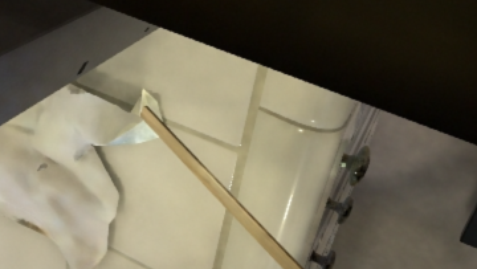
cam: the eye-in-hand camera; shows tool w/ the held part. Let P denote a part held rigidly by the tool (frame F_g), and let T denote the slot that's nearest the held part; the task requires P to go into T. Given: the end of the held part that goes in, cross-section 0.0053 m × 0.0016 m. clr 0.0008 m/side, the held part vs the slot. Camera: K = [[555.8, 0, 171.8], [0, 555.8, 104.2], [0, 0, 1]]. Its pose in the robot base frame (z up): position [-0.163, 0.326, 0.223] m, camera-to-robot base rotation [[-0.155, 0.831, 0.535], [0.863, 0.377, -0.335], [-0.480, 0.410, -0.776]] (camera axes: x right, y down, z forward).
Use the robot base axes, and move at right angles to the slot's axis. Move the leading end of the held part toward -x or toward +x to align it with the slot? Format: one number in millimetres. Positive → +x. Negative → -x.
+4.7
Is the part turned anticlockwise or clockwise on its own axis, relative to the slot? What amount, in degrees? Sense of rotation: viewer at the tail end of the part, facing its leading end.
Hard to tell from this view: somewhere between 7° clockwise and 33° anticlockwise. A closer look or another angle would help.
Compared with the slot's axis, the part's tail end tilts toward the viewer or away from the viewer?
toward
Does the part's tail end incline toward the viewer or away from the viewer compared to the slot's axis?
toward
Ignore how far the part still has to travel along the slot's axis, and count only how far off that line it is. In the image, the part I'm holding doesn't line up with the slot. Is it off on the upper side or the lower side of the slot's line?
upper
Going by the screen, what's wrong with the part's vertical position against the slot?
It's high
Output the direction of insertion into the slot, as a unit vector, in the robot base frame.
[-0.41, -0.91, 0.00]
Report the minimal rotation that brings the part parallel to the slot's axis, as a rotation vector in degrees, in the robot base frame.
[-14, 6, -10]
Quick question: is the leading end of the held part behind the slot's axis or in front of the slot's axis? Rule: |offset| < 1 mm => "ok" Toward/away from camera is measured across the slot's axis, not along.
in front
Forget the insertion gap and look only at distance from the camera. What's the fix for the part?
Move it away from the camera.
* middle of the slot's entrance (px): (82, 68)
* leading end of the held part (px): (142, 110)
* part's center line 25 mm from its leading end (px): (191, 160)
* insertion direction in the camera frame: [-0.73, -0.68, 0.09]
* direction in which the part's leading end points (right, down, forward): [-0.65, -0.65, 0.40]
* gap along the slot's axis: 26.3 mm
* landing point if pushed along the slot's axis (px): (88, 58)
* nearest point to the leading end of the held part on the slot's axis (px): (136, 118)
